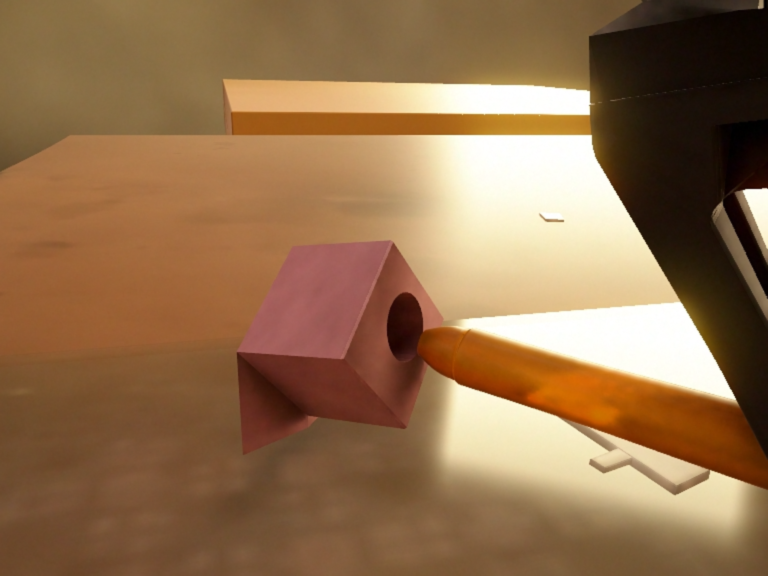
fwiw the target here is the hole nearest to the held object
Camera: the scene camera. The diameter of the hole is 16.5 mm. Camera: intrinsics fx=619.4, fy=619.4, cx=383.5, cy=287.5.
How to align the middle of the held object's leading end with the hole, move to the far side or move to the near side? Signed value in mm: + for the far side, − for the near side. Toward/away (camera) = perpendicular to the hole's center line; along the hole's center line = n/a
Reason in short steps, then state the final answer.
Leading end at [423, 342], hole at [405, 327]
Gap along the axis ≈ 1.5 mm
Pushed straight in, it lands at [417, 342]
Its miss has a component of 12.4 px to the far side
Scale that way ≈ 2.13 px/mm
Offset = 12.4 / 2.13 = 5.8 mm
Final answer: -5.8
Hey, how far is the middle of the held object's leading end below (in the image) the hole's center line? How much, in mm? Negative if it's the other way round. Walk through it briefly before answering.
Leading end at [423, 342], hole at [405, 327]
Gap along the axis ≈ 1.5 mm
Pushed straight in, it lands at [417, 342]
Its miss has a component of 14.5 px toward the bottom of the picture
Scale that way ≈ 4.18 px/mm
Offset = 14.5 / 4.18 = 3.5 mm
Final answer: 3.5
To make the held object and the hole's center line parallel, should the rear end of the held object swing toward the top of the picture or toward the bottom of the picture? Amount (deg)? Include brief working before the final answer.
Leading end at [423, 342]
50 mm back along its center line: [639, 409]
If it were straight, that would be at [643, 352]
The difference has a component of 58.0 px toward the bottom of the picture
At about 5.02 px/mm, that's 58.0 / 5.02 = 11.6 mm
Its rear end leans asin(11.6 / 50) = 13° that way, so its leading end points toward the top of the picture
Final answer: 13° up
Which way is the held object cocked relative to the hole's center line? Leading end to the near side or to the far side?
Near side
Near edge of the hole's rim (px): [386, 326]
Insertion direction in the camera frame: [-0.84, 0.01, 0.55]
